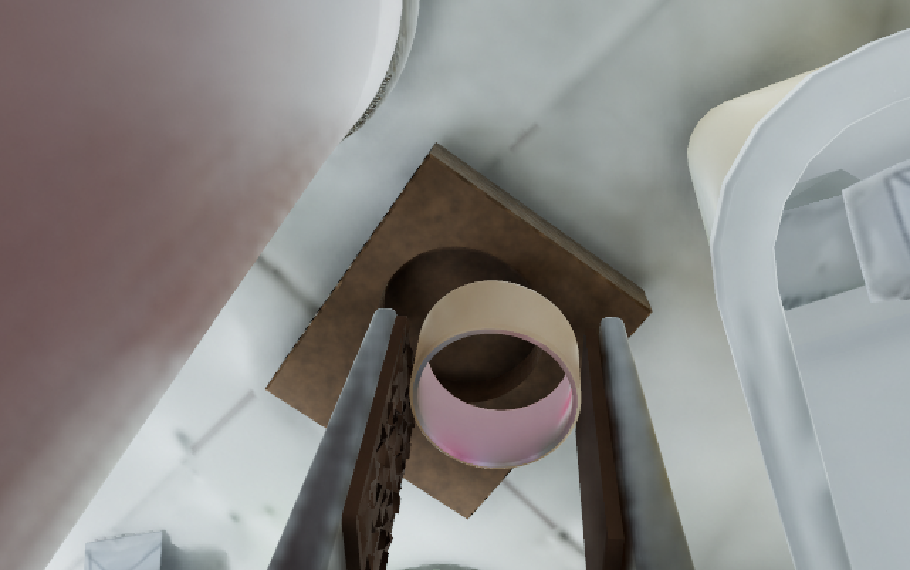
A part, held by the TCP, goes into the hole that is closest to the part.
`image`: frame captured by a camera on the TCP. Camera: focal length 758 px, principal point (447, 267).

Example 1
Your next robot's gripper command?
Swing the part's rear end 7° closer to the camera, pivoting on its leading end. Move the part 8.3 mm left and 2.3 mm farther from the camera. Then slide it straight in.
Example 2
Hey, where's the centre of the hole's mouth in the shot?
(460, 327)
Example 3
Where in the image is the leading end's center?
(498, 350)
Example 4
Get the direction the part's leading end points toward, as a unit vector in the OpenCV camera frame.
[0.09, -0.44, 0.89]
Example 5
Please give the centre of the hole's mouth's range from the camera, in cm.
16.5 cm
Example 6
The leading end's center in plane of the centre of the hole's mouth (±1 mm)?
no
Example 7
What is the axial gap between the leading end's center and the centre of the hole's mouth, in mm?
14.1
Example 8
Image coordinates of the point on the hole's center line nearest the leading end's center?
(455, 356)
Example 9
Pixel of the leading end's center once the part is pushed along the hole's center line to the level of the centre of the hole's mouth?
(499, 322)
